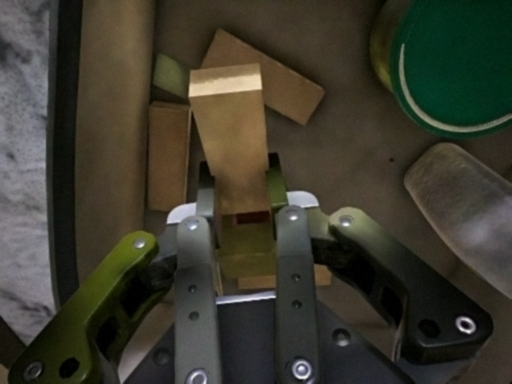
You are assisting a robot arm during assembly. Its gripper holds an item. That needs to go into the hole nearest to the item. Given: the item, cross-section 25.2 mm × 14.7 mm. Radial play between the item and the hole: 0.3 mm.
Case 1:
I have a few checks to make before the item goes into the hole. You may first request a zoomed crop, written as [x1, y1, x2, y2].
[160, 40, 410, 290]
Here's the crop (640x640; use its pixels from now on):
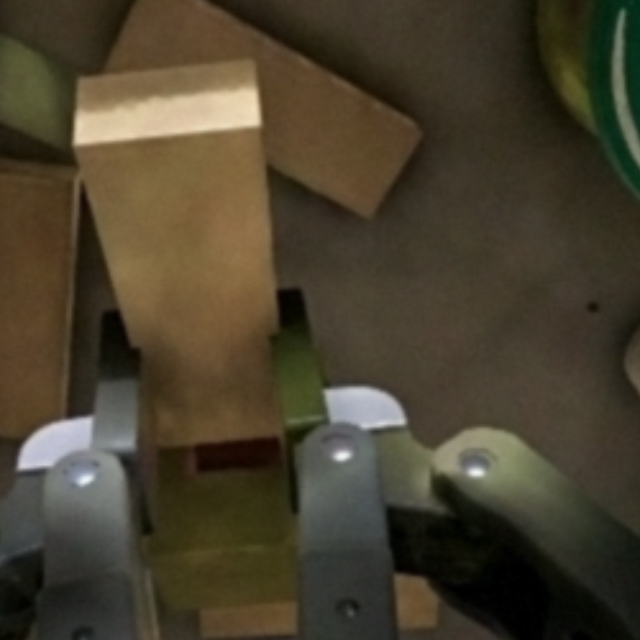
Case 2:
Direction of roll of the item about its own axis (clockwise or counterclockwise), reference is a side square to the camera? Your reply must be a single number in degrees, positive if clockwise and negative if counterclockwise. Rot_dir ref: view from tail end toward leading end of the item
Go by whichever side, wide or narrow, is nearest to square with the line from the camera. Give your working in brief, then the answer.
Across its leading end, its midline runs from (159, 418) to (285, 405)
Square to the camera, that would run from (159, 423) to (284, 400)
So it's rolled about 6° clockwise
Answer: 6
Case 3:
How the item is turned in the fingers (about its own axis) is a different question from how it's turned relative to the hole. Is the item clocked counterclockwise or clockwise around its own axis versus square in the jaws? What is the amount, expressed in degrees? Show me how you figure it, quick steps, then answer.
Across its leading end, its midline runs from (159, 418) to (285, 405)
Square in the fingers, that would run from (159, 419) to (285, 404)
So it's rolled about 1° clockwise
Answer: 1° clockwise
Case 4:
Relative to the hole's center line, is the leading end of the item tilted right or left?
Right
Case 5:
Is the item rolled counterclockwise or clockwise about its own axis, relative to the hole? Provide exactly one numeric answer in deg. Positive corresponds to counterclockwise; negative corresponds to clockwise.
0
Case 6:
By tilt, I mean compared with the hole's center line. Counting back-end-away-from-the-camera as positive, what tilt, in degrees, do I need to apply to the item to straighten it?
-7 degrees
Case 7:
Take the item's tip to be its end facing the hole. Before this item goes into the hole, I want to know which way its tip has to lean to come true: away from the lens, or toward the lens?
Away from the lens
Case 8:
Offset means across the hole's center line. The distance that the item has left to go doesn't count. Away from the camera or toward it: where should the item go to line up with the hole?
Away from it
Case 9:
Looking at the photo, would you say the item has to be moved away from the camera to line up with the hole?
Yes
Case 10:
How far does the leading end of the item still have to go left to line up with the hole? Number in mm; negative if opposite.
-4.1
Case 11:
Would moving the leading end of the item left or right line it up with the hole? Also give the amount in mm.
4.1 mm right
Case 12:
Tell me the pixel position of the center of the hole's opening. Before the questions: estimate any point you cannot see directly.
(245, 437)
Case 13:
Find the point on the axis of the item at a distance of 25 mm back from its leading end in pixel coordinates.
(208, 332)
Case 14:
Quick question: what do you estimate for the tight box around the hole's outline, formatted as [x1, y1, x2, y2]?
[186, 402, 305, 473]
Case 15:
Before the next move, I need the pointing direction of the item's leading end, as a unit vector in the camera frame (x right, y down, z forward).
[0.08, 0.58, 0.81]
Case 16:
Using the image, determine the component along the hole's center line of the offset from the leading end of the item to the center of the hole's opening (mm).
24.4
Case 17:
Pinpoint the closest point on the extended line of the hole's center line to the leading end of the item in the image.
(240, 384)
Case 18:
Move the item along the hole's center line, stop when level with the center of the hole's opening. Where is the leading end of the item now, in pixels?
(229, 463)
